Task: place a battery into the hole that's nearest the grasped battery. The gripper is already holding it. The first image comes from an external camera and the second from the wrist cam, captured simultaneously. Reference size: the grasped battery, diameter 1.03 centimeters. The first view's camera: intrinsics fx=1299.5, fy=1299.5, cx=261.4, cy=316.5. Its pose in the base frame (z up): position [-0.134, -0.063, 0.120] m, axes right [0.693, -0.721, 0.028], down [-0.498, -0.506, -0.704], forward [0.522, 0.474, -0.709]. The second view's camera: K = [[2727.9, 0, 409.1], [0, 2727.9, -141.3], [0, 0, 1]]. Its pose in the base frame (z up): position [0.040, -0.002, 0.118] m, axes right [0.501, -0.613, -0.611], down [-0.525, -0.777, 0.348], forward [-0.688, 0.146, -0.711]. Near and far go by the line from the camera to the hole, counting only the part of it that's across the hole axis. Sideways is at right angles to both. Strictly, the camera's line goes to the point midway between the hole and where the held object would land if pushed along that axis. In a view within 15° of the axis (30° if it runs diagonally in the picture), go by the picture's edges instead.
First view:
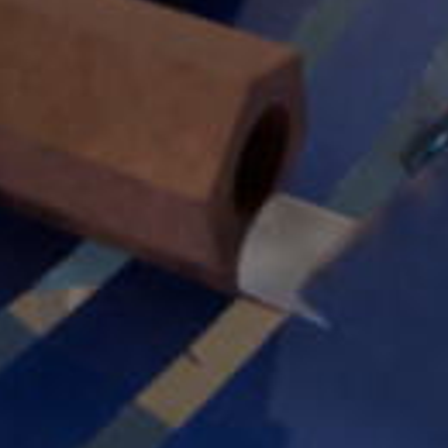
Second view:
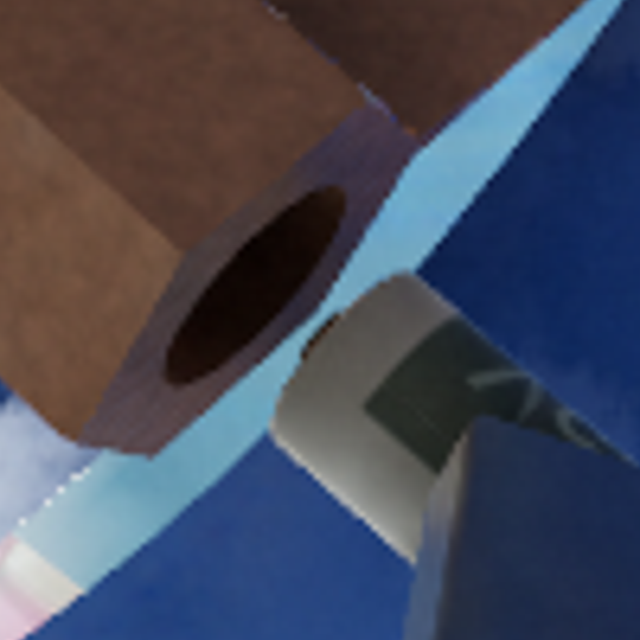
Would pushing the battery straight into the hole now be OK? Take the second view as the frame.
No. Move the battery 7.4 mm toward the viewer. Then push it straight in.
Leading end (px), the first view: (251, 238)
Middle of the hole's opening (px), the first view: (261, 161)
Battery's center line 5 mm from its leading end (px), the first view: (296, 256)
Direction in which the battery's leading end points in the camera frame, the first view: [-0.89, -0.36, 0.29]
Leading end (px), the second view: (321, 335)
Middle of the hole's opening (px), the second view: (256, 286)
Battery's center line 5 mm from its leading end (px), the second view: (398, 403)
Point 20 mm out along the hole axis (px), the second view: (585, 587)
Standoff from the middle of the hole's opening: 1.9 mm
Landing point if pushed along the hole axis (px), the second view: (293, 310)
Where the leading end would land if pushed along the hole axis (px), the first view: (234, 232)
